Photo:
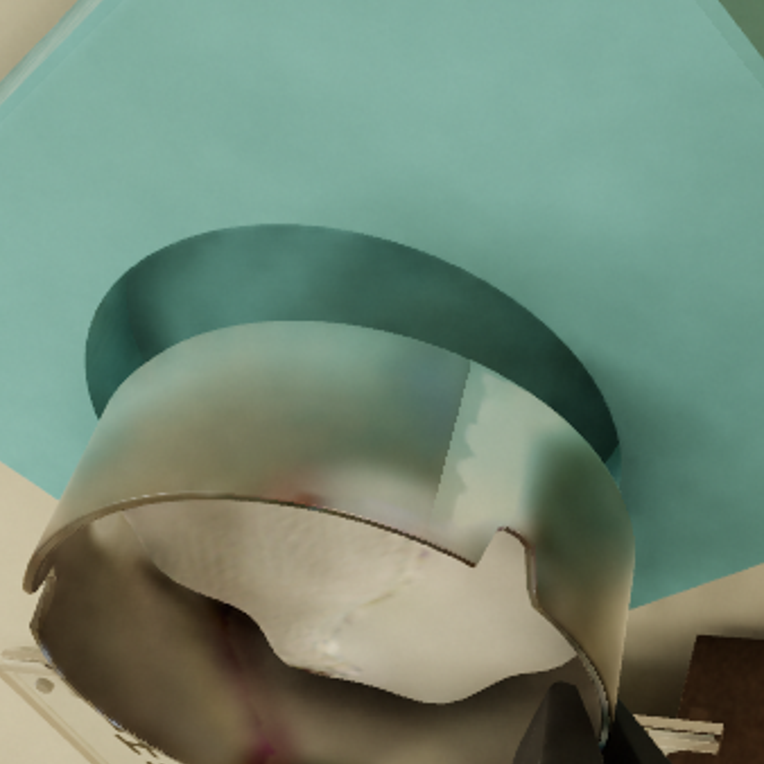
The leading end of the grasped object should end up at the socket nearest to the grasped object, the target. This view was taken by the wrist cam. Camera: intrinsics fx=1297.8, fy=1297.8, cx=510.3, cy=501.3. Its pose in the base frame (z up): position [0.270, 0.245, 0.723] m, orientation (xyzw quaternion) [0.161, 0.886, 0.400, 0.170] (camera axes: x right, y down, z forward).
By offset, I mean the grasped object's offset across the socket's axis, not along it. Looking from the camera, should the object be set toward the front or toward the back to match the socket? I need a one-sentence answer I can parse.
It should be set toward the front.
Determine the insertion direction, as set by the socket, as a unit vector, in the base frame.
[0.00, 0.00, -1.00]
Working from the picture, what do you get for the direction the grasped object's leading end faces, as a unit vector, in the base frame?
[0.00, -0.01, -1.00]
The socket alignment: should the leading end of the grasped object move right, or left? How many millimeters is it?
5.8 mm left
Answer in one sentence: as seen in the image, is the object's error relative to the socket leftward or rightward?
Its error is rightward.
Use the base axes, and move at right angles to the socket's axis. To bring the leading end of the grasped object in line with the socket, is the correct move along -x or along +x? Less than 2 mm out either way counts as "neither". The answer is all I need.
+x
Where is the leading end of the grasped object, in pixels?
[367, 514]
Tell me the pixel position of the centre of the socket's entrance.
[351, 442]
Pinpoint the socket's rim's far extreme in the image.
[308, 583]
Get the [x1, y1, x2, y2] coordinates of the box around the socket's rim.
[84, 225, 619, 602]
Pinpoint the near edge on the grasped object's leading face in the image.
[429, 337]
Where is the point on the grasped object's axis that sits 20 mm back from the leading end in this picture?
[334, 623]
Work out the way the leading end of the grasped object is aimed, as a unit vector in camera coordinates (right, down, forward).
[0.17, -0.77, 0.62]
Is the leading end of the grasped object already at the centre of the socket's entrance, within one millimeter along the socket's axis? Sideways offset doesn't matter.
No
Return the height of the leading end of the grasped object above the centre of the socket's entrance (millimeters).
10.8
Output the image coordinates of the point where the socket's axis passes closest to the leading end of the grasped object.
[333, 495]
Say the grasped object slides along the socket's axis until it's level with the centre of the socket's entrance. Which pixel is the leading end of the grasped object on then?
[384, 461]
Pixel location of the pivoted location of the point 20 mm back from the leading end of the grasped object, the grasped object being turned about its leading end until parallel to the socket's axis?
[333, 623]
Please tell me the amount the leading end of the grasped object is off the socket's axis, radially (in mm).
6.1
